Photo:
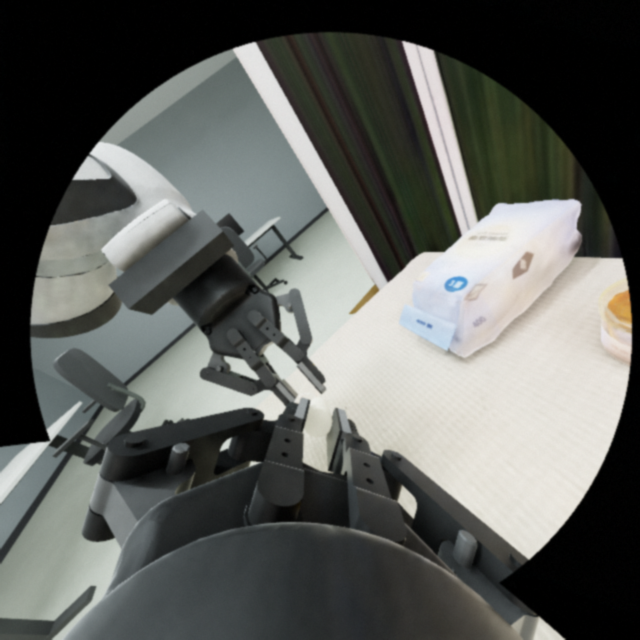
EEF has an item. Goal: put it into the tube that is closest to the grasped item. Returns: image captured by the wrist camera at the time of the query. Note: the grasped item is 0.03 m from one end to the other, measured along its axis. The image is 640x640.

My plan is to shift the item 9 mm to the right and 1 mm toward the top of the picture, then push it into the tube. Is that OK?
Not yet. That move goes the wrong way. Tilt the item's back end 6° toward the top of the picture, pivoting on its leading end. Shift the item 9 mm to the left and 1 mm toward the top of the picture. Then push it straight in.
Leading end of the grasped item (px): [318, 407]
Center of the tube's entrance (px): [306, 406]
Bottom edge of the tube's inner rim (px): [306, 418]
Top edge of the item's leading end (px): [318, 396]
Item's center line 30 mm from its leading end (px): [317, 422]
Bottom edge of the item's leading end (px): [318, 418]
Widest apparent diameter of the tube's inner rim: 24 px
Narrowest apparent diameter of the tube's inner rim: 22 px
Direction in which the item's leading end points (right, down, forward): [0.01, 0.05, 1.00]
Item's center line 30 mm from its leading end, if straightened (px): [318, 417]
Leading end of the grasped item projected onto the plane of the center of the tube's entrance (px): [318, 406]
